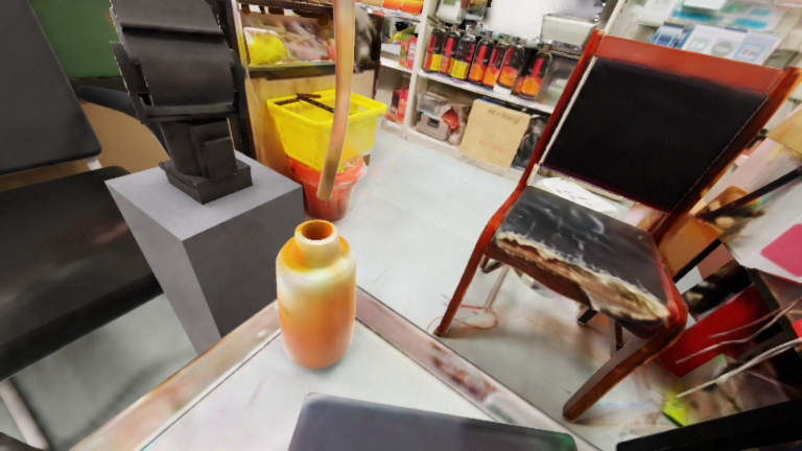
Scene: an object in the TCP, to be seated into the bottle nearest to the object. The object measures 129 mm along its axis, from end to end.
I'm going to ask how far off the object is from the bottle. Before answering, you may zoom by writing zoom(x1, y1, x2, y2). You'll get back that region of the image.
zoom(200, 100, 360, 260)
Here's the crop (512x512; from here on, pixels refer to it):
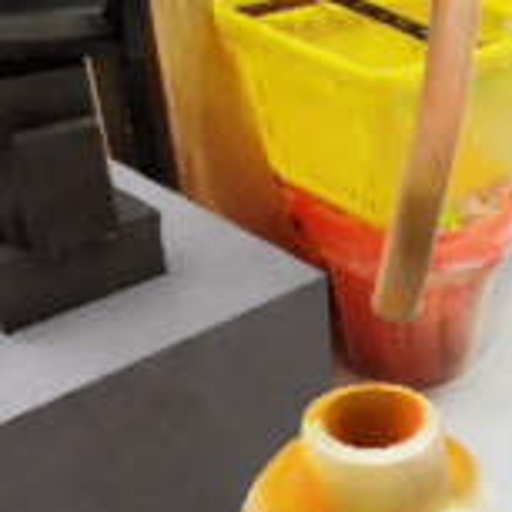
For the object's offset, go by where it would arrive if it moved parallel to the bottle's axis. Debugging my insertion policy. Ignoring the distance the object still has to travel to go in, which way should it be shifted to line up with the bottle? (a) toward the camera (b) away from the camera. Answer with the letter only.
a
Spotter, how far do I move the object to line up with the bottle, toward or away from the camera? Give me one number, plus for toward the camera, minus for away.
+3.9 mm
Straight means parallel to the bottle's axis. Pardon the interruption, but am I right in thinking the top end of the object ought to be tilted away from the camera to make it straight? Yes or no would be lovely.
Yes
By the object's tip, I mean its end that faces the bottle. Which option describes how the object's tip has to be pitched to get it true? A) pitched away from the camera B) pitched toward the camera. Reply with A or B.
B
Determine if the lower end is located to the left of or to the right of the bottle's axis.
Right
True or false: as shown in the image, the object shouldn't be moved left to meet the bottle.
False
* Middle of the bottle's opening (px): [373, 418]
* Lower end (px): [395, 310]
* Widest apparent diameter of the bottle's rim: 99 px
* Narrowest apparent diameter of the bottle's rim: 59 px
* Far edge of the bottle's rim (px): [373, 389]
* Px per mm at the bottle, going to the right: 6.7
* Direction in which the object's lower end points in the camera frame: [-0.27, 0.65, 0.71]
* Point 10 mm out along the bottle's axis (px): [372, 367]
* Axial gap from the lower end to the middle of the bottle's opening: 17.5 mm
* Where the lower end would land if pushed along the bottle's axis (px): [395, 402]
